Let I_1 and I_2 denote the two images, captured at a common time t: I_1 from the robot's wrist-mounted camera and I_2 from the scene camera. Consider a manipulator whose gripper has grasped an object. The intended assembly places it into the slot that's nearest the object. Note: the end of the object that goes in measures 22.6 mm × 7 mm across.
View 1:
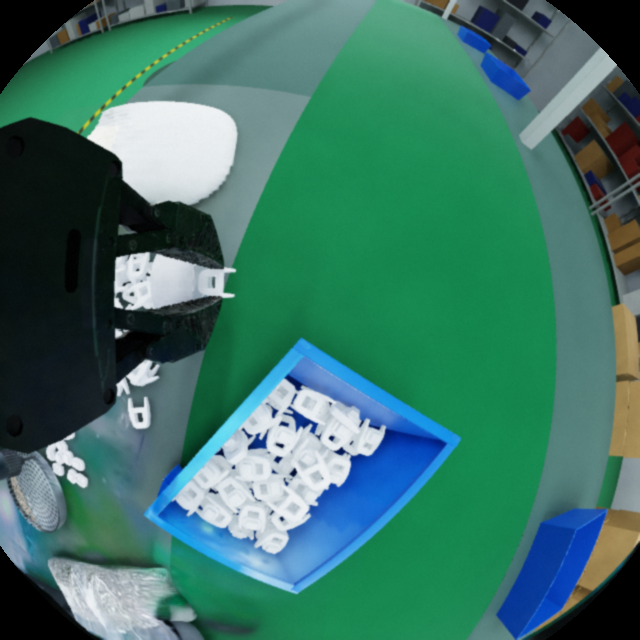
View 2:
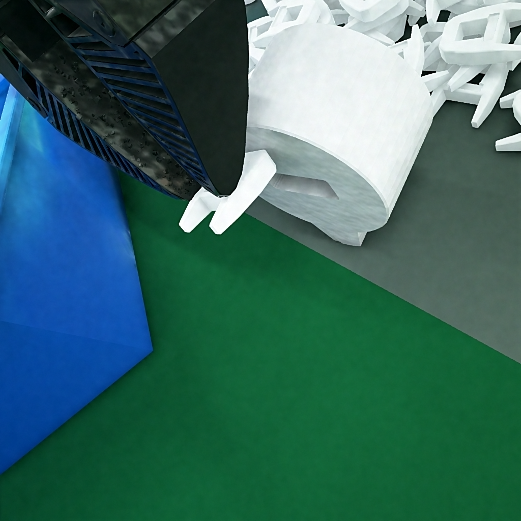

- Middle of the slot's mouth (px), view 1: (203, 281)
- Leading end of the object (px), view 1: (200, 282)
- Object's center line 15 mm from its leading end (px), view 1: (216, 282)
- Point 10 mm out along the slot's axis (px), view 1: (215, 282)
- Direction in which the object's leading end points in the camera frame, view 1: [-0.99, -0.07, 0.12]
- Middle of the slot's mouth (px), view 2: (298, 184)
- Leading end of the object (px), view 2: (260, 159)
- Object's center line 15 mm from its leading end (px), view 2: (228, 191)
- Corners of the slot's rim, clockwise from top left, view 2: (259, 170), (326, 180), (340, 200), (275, 188)
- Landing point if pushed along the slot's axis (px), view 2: (262, 155)
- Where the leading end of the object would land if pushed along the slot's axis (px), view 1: (198, 282)
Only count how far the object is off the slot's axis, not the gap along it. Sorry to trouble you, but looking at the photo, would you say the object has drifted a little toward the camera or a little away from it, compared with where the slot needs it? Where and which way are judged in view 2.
toward
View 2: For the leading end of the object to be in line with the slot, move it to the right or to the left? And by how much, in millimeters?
Right, 14 mm
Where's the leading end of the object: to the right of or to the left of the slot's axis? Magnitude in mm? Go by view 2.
Left, 14 mm
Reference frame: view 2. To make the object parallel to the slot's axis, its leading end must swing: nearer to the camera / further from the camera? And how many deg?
Nearer, 8°
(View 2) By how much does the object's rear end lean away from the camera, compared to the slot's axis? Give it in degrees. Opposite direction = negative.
-8
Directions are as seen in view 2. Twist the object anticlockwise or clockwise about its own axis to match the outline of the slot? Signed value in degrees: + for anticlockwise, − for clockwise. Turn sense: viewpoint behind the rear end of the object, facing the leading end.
-18
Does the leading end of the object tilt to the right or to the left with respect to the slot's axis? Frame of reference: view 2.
Right
